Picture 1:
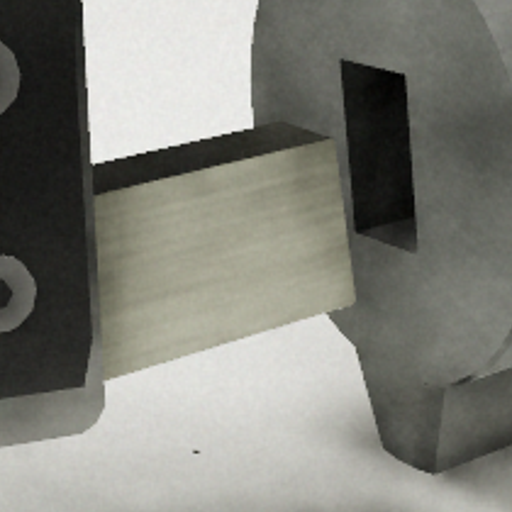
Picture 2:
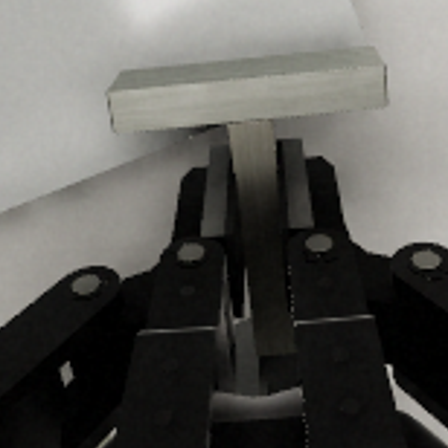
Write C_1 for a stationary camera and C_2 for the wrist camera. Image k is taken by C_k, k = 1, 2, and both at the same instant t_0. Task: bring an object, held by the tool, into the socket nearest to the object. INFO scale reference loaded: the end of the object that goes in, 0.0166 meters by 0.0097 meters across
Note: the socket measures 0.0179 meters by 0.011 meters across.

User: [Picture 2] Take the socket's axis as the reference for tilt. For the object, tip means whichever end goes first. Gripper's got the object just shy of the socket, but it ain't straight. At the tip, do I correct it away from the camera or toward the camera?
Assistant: Away
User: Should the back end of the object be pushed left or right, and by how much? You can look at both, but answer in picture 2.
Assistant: Left, 4°
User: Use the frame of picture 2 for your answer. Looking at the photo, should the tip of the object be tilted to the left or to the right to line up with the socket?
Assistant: To the right.
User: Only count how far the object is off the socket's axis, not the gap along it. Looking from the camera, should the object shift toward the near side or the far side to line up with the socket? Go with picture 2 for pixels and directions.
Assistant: Near side
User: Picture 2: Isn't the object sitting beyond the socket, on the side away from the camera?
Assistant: Yes
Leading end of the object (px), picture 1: (321, 211)
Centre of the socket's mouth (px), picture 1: (379, 157)
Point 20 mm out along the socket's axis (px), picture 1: (202, 197)
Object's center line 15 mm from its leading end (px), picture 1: (182, 249)
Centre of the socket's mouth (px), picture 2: (280, 369)
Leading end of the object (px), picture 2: (276, 334)
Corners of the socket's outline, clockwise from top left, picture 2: (258, 348), (300, 343), (304, 393), (258, 399)
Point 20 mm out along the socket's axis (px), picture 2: (267, 302)
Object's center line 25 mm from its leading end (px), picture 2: (265, 245)
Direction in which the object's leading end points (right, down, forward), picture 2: [0.10, 0.95, 0.28]
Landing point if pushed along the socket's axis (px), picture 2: (280, 358)
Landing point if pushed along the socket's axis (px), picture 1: (381, 197)
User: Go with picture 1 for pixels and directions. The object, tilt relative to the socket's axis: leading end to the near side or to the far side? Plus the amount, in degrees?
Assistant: 4° to the near side
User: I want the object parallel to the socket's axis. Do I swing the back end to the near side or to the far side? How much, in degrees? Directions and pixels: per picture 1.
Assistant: 4° to the near side
